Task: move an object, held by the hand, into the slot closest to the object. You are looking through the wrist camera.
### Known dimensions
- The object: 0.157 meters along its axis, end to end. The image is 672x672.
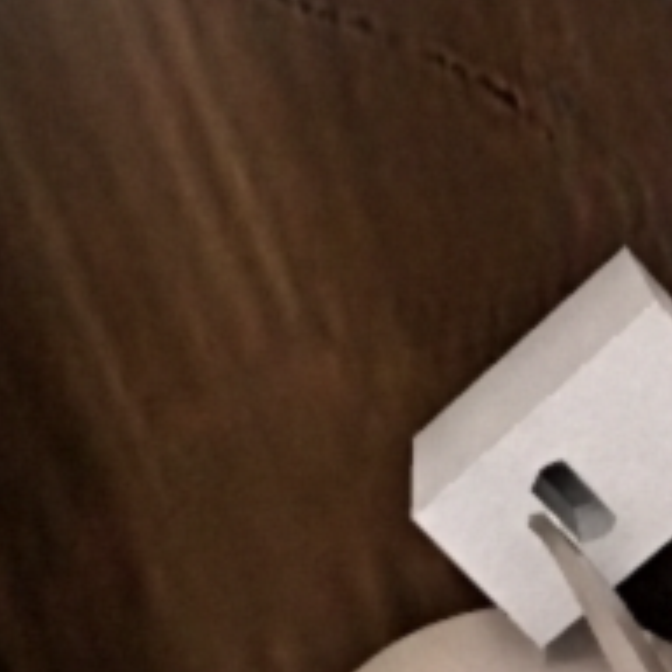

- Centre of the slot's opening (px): (573, 503)
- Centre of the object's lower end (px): (557, 540)
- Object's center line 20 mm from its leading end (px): (585, 588)
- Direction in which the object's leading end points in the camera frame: [-0.13, -0.33, 0.93]
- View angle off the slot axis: 18.2 degrees
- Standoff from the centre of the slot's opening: 16.7 mm
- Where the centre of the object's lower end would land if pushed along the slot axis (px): (548, 499)
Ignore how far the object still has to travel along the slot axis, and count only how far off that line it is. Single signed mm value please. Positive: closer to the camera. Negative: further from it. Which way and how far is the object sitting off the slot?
1.3
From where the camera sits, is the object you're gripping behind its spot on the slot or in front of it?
In front
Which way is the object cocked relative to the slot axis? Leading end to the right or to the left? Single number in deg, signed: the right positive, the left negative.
-5.8
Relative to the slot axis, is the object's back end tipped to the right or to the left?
Right
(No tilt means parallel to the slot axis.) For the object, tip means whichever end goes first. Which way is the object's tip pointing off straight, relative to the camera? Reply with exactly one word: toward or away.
away
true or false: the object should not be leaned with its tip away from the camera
true
